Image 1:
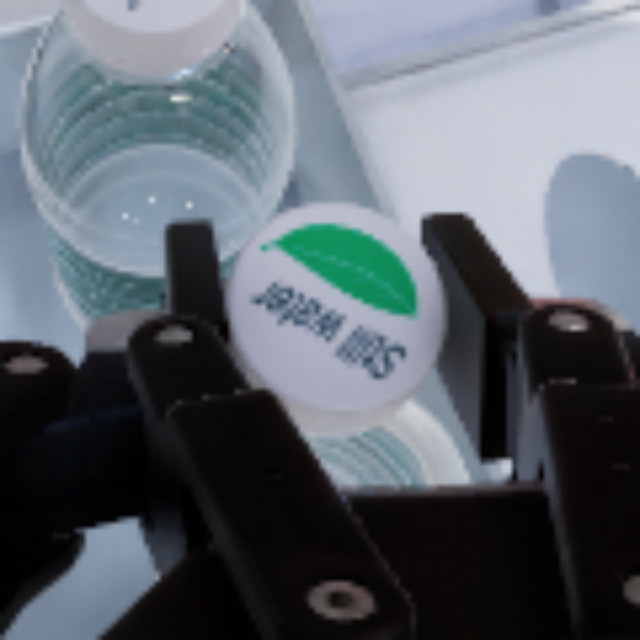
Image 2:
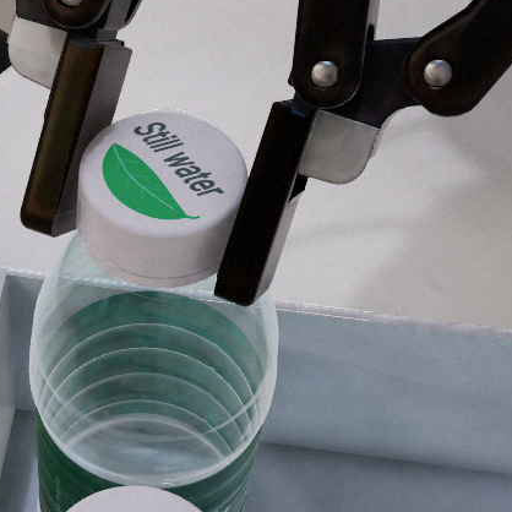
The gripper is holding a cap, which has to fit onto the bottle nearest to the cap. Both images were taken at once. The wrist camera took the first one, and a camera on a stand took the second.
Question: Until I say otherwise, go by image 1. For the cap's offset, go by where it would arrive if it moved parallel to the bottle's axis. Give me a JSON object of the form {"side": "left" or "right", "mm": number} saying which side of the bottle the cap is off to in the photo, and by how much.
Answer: {"side": "left", "mm": 6.6}
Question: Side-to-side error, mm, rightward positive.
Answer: -6.6 mm
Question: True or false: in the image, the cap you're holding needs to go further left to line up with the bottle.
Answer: False
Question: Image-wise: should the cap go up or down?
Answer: Down
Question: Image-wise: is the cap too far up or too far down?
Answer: Too far up
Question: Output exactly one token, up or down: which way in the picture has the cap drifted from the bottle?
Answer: up
